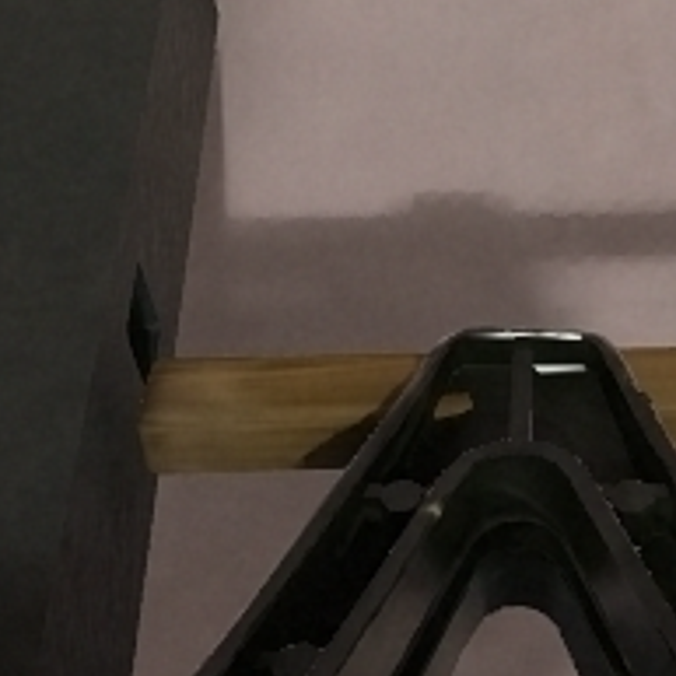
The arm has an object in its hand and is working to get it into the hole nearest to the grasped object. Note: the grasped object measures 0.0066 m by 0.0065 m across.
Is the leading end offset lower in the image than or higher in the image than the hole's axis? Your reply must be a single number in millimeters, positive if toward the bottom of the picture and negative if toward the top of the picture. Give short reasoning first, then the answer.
Leading end at x=147, y=416, hole at x=144, y=329
Gap along the axis ≈ 2.2 mm
Pushed straight in, it lands at x=118, y=420
Its miss has a component of 86.1 px toward the bottom of the picture
Scale that way ≈ 12.81 px/mm
Offset = 86.1 / 12.81 = 6.7 mm
Answer: 6.7

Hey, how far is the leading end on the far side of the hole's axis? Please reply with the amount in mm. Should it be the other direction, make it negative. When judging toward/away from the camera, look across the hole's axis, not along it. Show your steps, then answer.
Leading end at x=147, y=416, hole at x=144, y=329
Gap along the axis ≈ 2.2 mm
Pushed straight in, it lands at x=118, y=420
Its miss has a component of 31.7 px nearer to the camera
Scale that way ≈ 3.23 px/mm
Offset = 31.7 / 3.23 = 9.8 mm
Answer: -9.8

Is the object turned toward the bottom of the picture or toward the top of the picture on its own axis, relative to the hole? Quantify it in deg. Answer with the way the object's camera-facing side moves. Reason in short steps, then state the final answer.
Across its leading end, its midline runs from x=138, y=451 to x=155, y=382
Matched to the hole, that would run from x=138, y=451 to x=155, y=382
So it's rolled about 0°
Answer: 0 degrees

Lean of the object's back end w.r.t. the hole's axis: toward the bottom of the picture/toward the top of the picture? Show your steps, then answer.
Leading end at x=147, y=416
10 mm back along its center line: x=279, y=413
If it were straight, that would be at x=278, y=396
The difference has a component of 16.9 px toward the bottom of the picture
At about 13.42 px/mm, that's 16.9 / 13.42 = 1.3 mm
Its back end leans asin(1.3 / 10) = 7° that way, so its leading end points toward the top of the picture
Answer: Down
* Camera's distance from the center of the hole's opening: 13.4 cm
